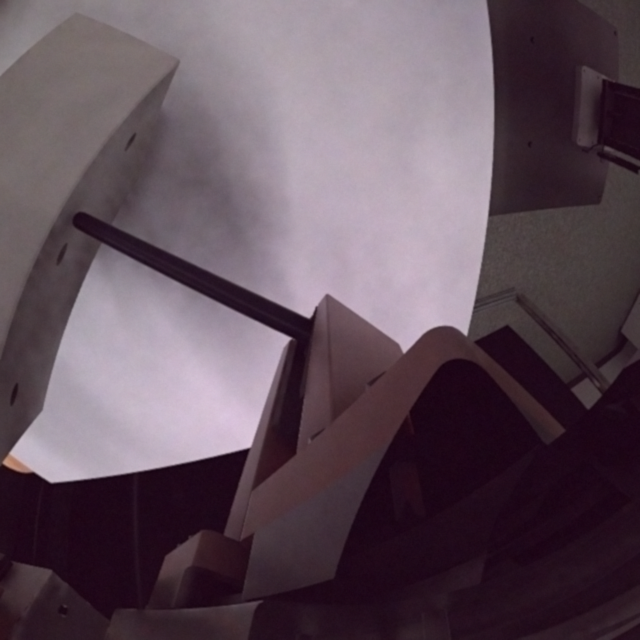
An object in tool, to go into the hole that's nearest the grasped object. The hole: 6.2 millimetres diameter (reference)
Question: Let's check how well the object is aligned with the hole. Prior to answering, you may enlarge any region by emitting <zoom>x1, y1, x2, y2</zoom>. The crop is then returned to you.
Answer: <zoom>10, 130, 170, 290</zoom>
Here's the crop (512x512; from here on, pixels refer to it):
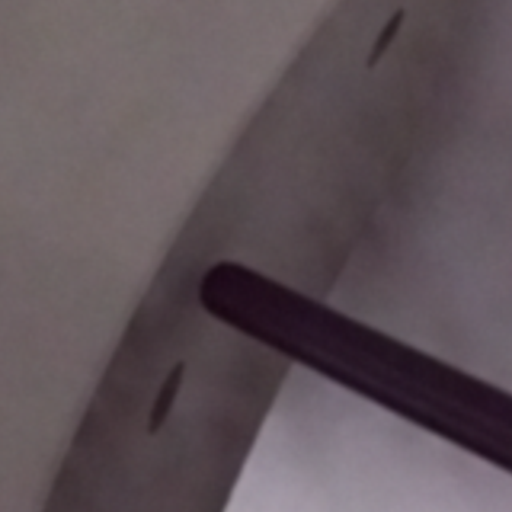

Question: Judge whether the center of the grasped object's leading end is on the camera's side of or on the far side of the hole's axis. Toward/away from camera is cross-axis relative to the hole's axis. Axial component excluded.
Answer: camera's side

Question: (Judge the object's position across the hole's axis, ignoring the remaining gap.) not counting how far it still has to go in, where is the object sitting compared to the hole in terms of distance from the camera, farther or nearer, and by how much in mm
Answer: nearer, 6.2 mm

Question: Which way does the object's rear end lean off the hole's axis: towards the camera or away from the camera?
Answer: towards

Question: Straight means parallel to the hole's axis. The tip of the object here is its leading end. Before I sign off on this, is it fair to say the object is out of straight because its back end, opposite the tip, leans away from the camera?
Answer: No
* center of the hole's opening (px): (166, 397)
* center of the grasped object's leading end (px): (204, 278)
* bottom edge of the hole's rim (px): (150, 435)
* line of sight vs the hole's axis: 76°
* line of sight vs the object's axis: 69°
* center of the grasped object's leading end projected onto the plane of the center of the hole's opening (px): (200, 277)
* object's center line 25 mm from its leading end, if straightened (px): (491, 420)
